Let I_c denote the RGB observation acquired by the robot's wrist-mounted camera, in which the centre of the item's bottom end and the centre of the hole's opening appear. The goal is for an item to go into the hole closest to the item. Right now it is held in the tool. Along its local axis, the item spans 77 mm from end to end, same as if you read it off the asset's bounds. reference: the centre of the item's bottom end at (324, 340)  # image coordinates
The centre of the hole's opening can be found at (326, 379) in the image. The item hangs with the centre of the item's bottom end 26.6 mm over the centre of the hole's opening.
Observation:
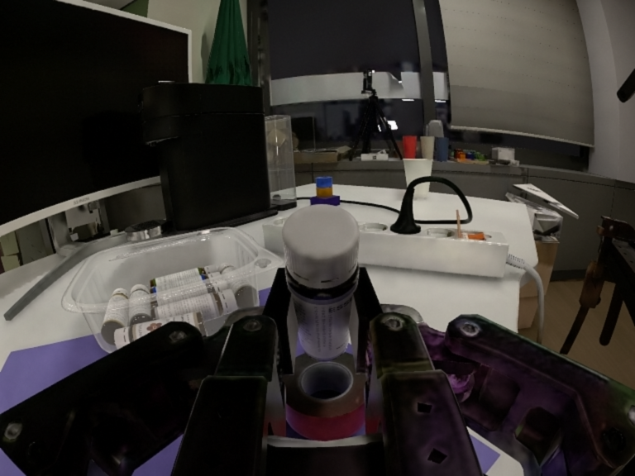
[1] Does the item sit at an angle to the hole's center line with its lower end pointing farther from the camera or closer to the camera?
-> farther
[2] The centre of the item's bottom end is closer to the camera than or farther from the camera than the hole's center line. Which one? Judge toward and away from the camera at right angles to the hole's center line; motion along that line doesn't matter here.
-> farther
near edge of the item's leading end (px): (325, 362)
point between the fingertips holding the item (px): (322, 290)
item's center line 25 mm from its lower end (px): (323, 317)
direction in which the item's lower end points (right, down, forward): [0.03, 0.69, 0.72]
